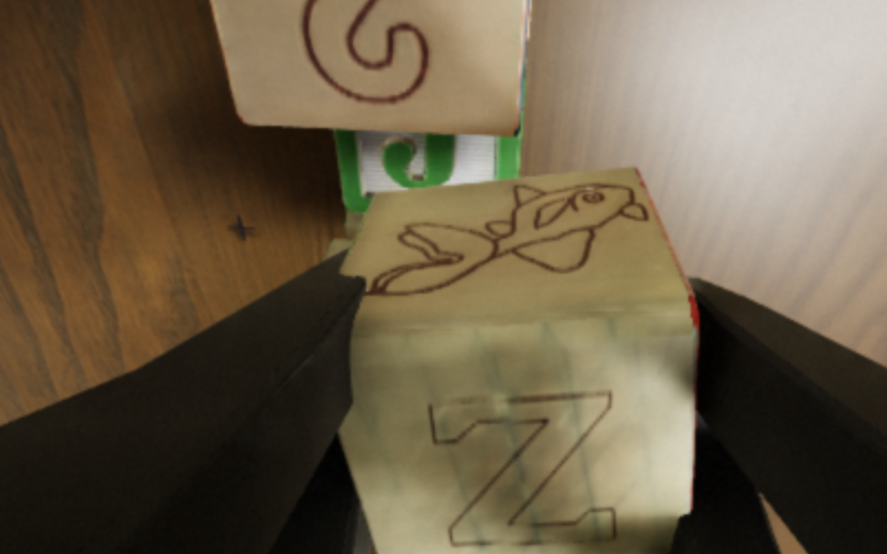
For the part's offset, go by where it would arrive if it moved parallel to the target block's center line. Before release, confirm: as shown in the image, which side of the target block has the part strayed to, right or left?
Right
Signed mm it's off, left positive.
-15 mm
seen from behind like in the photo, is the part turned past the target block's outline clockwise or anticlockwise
anticlockwise
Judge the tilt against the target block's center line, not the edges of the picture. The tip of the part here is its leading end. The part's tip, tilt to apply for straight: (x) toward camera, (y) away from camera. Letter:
x
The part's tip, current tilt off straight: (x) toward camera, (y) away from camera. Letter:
y
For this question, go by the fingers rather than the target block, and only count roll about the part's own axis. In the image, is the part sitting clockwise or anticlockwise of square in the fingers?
anticlockwise
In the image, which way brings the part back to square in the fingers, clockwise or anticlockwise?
clockwise
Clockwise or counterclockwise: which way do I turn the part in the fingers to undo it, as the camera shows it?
clockwise
